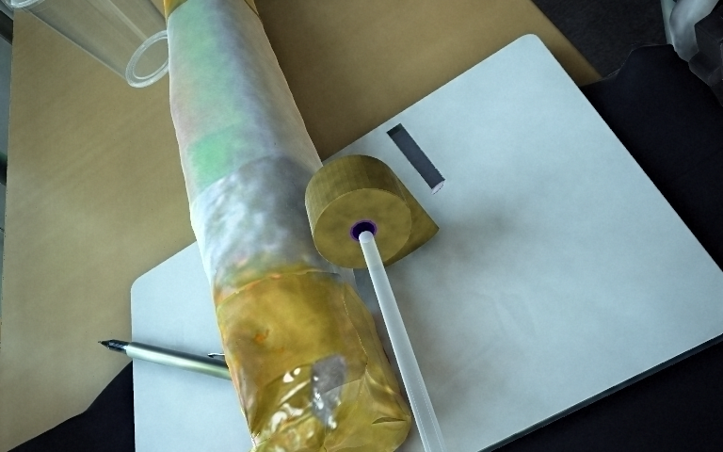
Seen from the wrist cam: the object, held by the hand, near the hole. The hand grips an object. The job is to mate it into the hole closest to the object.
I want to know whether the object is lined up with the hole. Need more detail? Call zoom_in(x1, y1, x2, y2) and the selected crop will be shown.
zoom_in(290, 180, 420, 310)
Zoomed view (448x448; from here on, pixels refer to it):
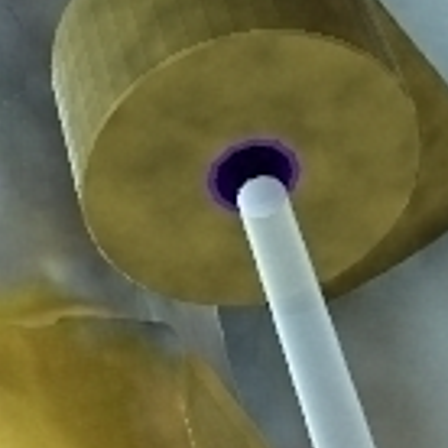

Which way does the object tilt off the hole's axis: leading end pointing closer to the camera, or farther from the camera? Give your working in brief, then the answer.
If it were straight, the object would be seen about 41° from end-on
It's seen about 34° from end-on
Its rear end leans 41 - 34 = 7° closer to the camera, so its leading end points farther from the camera
Answer: farther

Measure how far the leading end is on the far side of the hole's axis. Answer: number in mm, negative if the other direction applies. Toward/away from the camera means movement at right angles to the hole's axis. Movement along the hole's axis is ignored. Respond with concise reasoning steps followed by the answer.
Leading end at (262, 197), hole at (253, 176)
Gap along the axis ≈ 8.4 mm
Pushed straight in, it lands at (248, 154)
Its miss has a component of 22.7 px closer to the camera
Scale that way ≈ 6.3 px/mm
Offset = 22.7 / 6.3 = 3.6 mm
Answer: -3.6

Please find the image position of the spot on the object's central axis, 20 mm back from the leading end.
(293, 292)

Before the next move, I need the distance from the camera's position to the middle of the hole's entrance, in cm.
28.2 cm

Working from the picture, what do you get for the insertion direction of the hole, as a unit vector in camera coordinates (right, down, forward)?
[-0.20, -0.61, 0.77]

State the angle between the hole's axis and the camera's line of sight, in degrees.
40

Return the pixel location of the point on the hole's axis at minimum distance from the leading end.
(267, 219)

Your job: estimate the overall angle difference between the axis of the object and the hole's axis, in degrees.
7
